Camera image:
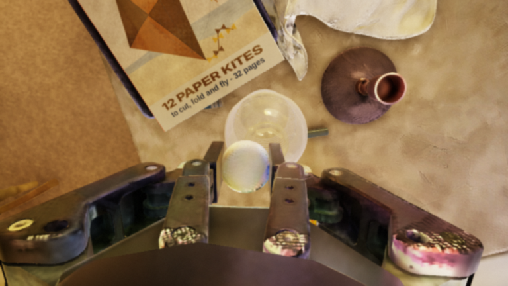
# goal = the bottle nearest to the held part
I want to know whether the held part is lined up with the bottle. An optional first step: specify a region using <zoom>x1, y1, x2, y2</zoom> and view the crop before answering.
<zoom>190, 100, 310, 220</zoom>
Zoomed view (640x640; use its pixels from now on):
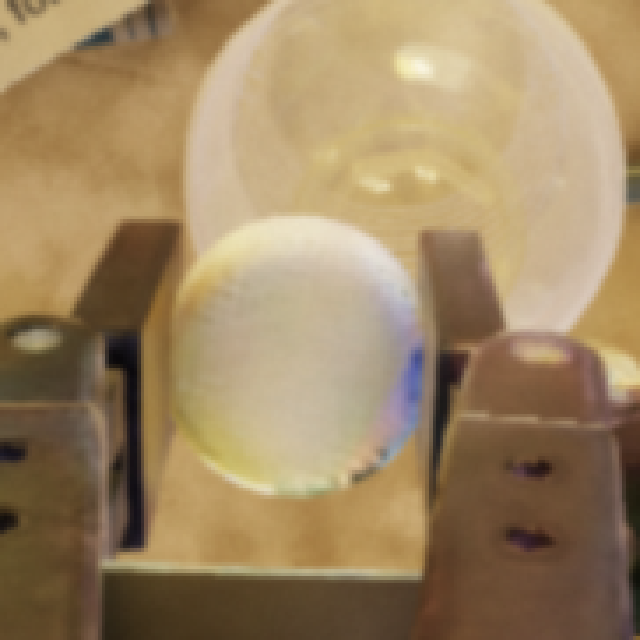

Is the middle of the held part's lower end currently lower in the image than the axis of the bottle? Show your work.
Leading end at (298, 343), bottle at (408, 255)
Gap along the axis ≈ 10.9 mm
Pushed straight on, it lands at (303, 316)
Its miss has a component of 61.2 px toward the bottom of the picture
Scale that way ≈ 8.25 px/mm
Offset = 61.2 / 8.25 = 7.4 mm
So: yes

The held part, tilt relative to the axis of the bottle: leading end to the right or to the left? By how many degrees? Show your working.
Leading end at (298, 343)
10 mm back along its center line: (296, 371)
If it were straight, that would be at (293, 370)
The difference has a component of 2.8 px to the right
At about 9.52 px/mm, that's 2.8 / 9.52 = 0.3 mm
Its rear end leans asin(0.3 / 10) = 2° that way, so its leading end points to the left
So: left, 2°
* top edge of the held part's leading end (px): (297, 214)
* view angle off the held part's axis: 17°
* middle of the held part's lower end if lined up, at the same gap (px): (410, 278)
